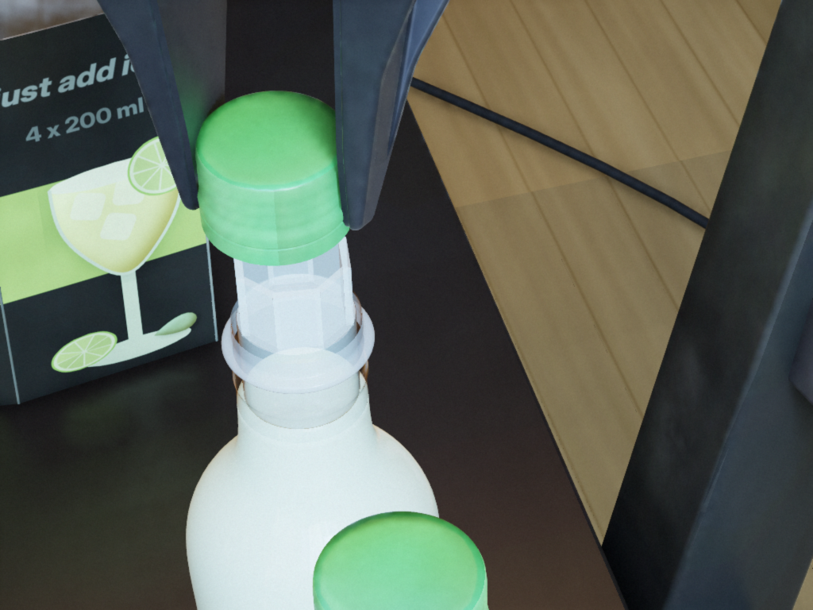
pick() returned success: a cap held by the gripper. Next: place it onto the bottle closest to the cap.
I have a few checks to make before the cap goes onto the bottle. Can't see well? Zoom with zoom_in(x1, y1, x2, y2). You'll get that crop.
zoom_in(160, 170, 430, 440)
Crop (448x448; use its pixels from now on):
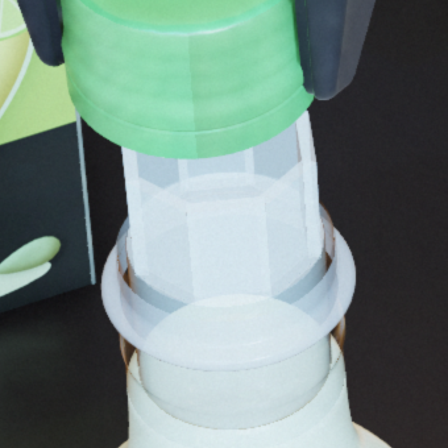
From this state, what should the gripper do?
Swing the cap's top 2.9° further from the camera, pivoting on its lower end. Move the cap 1.6 mm to the right and 3.6 mm nearer to the camera. Then push it straight on.
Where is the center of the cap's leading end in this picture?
(194, 71)
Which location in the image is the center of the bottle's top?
(217, 146)
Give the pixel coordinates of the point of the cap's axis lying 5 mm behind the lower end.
(191, 34)
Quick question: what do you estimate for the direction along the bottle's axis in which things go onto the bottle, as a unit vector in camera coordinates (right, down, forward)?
[0.03, 0.74, 0.68]
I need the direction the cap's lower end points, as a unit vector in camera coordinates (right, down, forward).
[0.02, 0.70, 0.71]
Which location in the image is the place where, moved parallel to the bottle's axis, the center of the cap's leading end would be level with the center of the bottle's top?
(199, 124)
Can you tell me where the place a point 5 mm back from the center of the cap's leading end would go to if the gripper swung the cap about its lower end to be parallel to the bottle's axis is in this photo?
(191, 32)
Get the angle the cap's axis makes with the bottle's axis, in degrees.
2.9°
